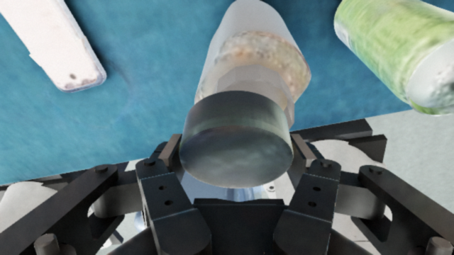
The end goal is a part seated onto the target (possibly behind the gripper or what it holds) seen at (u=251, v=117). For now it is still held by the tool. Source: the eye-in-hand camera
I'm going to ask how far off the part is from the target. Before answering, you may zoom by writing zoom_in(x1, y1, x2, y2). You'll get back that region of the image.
zoom_in(140, 30, 340, 230)
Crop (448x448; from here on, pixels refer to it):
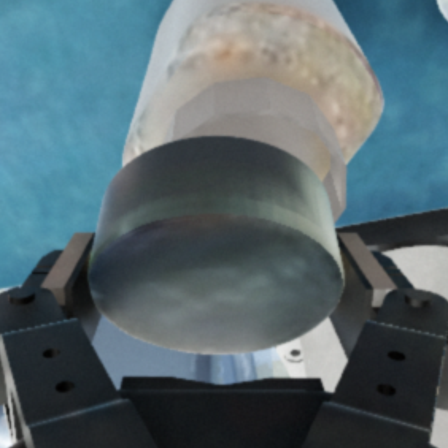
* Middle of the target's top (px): (250, 196)
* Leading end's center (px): (215, 221)
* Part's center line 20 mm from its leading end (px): (215, 282)
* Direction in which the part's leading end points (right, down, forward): [0.02, -0.76, 0.65]
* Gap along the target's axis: 11.8 mm
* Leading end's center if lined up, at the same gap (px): (252, 222)
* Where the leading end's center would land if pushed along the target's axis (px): (215, 195)
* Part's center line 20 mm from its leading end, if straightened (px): (214, 271)
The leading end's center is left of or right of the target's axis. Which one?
Left
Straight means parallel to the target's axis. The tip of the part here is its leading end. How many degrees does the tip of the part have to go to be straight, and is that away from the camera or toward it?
11.9°, away from the camera
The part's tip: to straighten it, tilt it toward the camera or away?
Away, by 11.9°.
